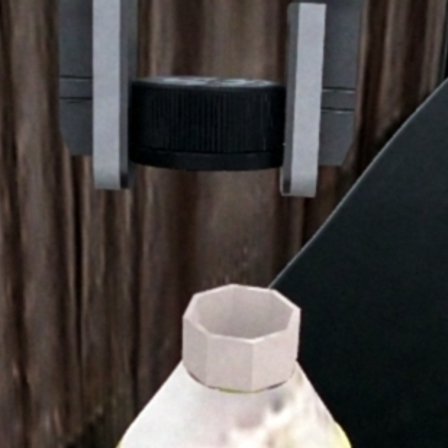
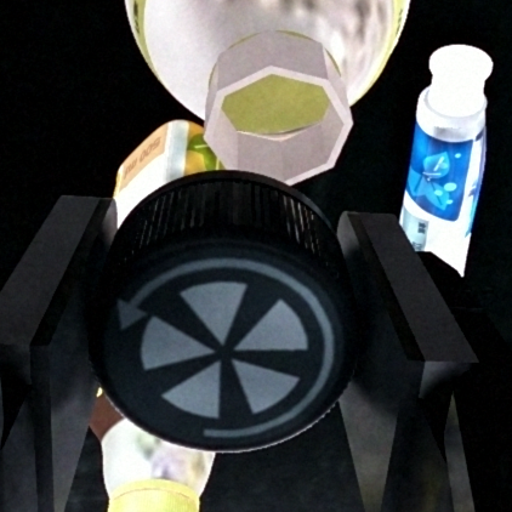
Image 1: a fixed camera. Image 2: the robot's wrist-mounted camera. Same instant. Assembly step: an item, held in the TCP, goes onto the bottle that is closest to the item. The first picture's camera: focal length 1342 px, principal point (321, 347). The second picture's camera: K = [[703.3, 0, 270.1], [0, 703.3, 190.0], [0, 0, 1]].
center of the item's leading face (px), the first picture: (207, 161)
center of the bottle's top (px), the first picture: (242, 312)
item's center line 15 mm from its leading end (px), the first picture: (209, 86)
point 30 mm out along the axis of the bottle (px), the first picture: (247, 186)
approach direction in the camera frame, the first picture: [-0.06, 0.85, 0.52]
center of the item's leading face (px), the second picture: (226, 278)
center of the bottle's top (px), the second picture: (278, 131)
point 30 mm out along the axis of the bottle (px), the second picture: (285, 255)
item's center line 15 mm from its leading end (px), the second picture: (224, 346)
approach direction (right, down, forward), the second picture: [-0.03, -0.64, 0.76]
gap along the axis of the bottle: 35 mm
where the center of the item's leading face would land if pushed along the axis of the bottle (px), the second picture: (231, 127)
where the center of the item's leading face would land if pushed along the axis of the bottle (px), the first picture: (205, 310)
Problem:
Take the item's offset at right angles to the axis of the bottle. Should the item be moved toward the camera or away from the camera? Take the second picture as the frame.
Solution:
away from the camera
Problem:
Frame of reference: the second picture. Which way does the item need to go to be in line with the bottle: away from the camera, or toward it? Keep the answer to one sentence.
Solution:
It needs to go away from the camera.
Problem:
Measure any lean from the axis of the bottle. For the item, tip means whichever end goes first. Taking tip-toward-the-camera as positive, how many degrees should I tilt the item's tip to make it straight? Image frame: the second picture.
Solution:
16 degrees
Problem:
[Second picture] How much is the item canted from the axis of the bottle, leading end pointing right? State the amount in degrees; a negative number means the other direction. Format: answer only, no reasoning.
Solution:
-1
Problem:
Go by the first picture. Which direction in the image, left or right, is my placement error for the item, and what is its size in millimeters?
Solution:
Left, 8 mm
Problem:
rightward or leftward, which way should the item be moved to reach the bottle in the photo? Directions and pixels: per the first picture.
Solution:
rightward
